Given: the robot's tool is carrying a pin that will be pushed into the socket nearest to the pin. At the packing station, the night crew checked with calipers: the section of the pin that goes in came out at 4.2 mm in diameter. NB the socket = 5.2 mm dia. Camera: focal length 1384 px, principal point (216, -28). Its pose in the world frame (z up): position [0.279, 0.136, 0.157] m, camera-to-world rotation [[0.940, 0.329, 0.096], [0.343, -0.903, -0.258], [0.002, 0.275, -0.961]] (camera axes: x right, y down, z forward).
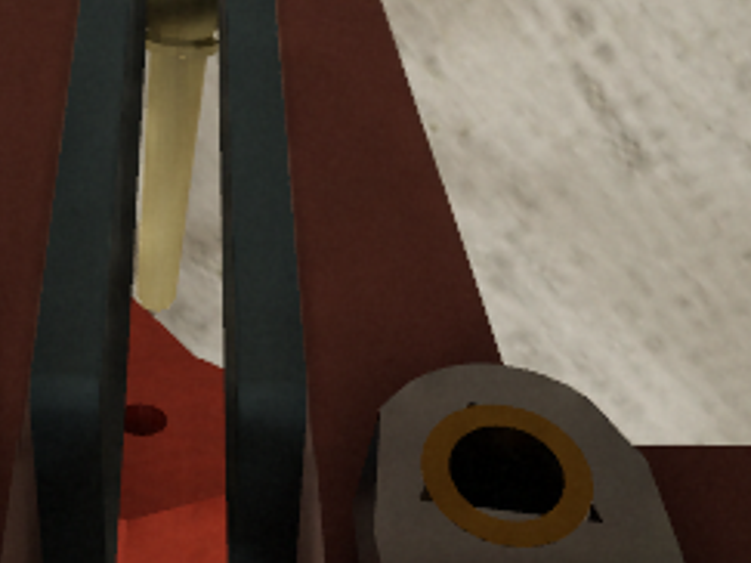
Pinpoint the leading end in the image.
(155, 305)
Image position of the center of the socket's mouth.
(140, 419)
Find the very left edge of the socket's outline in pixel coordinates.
(112, 417)
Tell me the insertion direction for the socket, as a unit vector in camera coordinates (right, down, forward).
[-0.09, 0.96, 0.27]
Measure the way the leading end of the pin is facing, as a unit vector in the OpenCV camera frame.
[-0.09, 0.98, 0.16]
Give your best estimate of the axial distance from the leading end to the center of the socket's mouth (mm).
15.5 mm
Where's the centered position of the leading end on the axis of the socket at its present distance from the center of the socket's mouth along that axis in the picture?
(153, 271)
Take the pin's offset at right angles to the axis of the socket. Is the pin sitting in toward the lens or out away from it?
in
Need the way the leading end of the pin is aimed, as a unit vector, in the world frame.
[0.25, -0.96, 0.12]
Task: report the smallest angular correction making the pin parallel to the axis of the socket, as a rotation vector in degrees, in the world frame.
[7, 2, 0]
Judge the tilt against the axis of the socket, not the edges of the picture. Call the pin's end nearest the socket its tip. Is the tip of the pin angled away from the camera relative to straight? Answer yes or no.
no
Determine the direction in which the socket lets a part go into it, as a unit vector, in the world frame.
[0.26, -0.97, 0.00]
